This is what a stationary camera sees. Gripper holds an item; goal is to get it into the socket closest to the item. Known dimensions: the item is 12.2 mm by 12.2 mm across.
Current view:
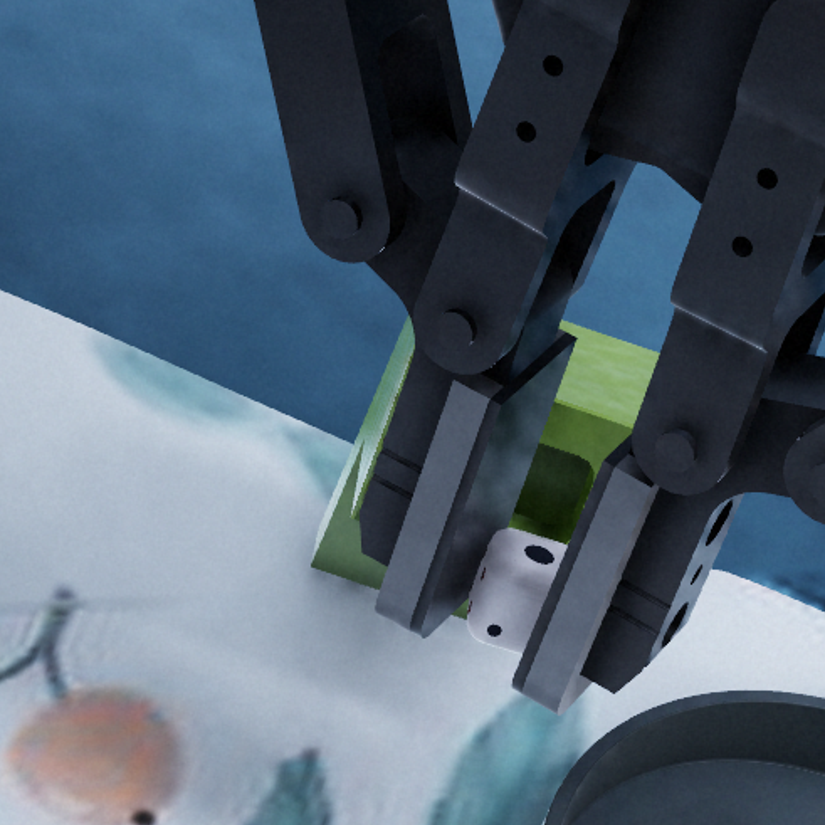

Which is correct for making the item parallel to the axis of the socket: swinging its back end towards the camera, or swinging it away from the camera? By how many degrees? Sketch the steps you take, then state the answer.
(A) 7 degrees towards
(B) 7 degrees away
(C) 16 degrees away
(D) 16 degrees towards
If it were straight, the item would be seen about 26° from end-on
It's seen about 33° from end-on
Its back end leans 33 - 26 = 7° away from the camera, so its leading end points towards the camera
Answer: A
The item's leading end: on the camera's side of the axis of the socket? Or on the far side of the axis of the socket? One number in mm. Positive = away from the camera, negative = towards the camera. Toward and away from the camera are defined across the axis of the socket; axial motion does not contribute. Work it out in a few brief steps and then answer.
Leading end at x=525, y=567, socket at x=531, y=492
Gap along the axis ≈ 16.8 mm
Pushed straight in, it lands at x=530, y=509
Its miss has a component of 17.3 px away from the camera
Scale that way ≈ 6.96 px/mm
Offset = 17.3 / 6.96 = 2.5 mm
Answer: 2.5
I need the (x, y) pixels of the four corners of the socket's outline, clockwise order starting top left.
x=498, y=428, x=601, y=463, x=564, y=555, x=462, y=520
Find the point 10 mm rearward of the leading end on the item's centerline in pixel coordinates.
x=522, y=610
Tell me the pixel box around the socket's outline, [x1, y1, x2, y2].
[462, 428, 601, 555]
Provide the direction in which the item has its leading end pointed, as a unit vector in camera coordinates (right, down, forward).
[0.06, -0.52, 0.85]
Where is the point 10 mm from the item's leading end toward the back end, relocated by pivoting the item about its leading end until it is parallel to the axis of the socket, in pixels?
x=522, y=602
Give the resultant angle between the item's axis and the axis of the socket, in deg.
6 degrees
